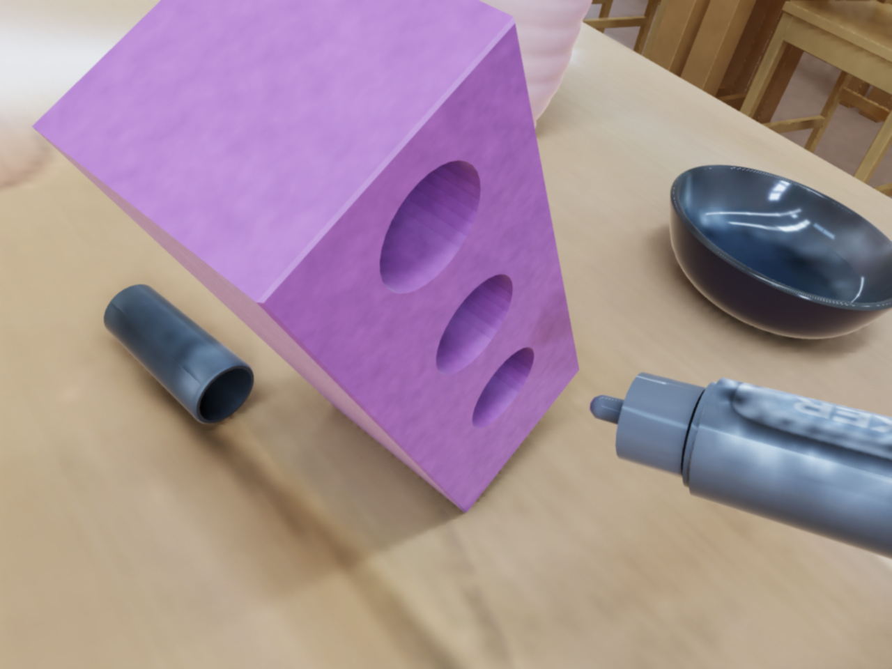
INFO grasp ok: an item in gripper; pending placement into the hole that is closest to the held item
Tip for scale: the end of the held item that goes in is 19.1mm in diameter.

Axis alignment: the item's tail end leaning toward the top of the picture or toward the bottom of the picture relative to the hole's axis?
up
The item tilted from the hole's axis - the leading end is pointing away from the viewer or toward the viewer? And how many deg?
away, 6 degrees
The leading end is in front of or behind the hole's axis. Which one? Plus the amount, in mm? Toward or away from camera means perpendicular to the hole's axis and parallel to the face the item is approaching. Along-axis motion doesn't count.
in front, 0.2 mm
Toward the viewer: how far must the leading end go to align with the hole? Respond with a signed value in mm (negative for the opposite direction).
-0.2
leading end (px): (590, 404)
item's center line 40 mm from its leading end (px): (851, 475)
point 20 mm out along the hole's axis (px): (564, 386)
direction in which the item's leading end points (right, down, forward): [-0.84, -0.21, 0.49]
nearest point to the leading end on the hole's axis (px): (590, 404)
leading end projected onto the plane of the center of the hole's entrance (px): (475, 325)
